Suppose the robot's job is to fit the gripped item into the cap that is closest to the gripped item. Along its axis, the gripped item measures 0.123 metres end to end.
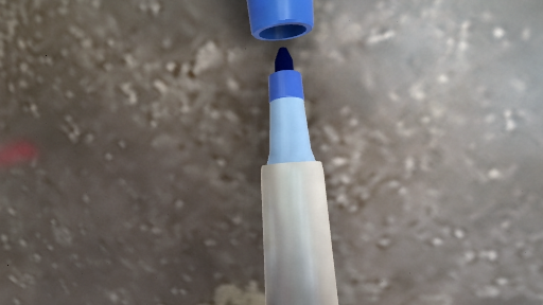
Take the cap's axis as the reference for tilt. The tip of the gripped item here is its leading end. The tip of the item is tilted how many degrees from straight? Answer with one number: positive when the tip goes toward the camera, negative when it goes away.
-16°
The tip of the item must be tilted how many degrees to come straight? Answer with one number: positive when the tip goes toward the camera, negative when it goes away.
+16°
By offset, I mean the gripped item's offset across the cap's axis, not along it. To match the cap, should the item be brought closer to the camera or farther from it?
Farther
